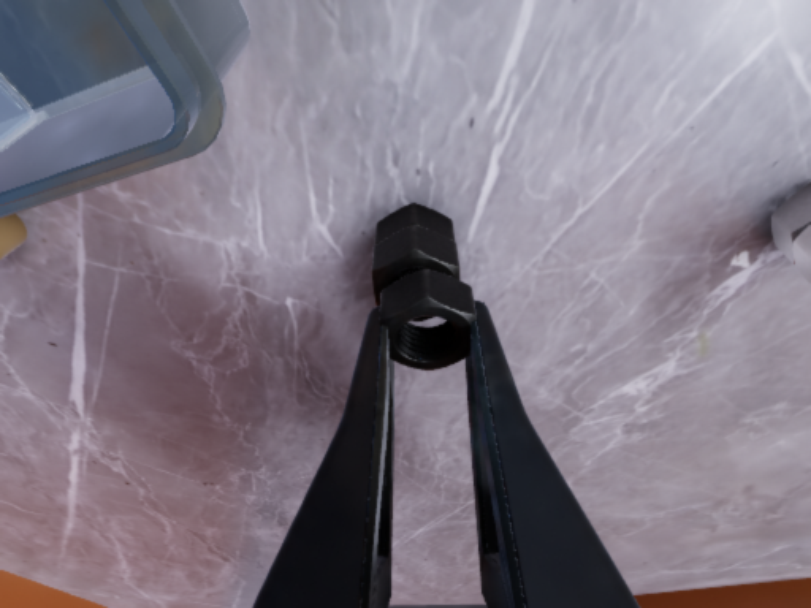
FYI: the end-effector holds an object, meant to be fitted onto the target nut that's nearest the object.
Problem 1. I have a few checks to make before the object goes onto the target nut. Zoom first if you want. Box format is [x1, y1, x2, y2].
[310, 130, 520, 340]
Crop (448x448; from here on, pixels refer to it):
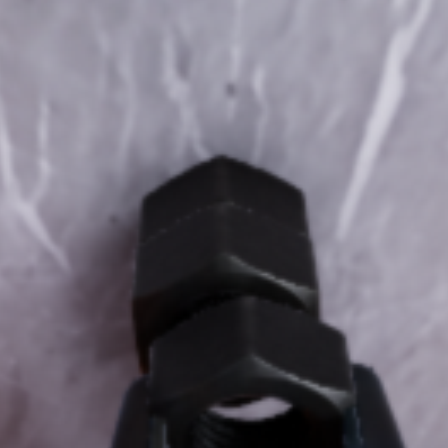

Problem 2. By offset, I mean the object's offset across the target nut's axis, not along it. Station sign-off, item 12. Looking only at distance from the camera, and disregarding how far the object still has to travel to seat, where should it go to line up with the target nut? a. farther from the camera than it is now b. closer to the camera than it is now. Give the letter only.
b

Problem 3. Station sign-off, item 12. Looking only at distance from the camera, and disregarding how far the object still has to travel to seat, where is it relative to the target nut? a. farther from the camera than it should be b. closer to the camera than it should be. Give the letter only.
a

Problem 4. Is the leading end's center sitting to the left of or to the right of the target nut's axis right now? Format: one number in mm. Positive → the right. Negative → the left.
3

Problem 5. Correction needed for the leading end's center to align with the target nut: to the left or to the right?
left
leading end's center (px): (249,372)
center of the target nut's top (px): (227,342)
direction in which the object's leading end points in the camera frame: [0.00, -0.68, 0.74]
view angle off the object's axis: 43°
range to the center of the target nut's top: 12.5 cm
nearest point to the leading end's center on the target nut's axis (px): (228,361)
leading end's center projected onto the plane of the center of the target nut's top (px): (248,353)
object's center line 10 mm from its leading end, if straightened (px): (252,430)
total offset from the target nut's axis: 3 mm
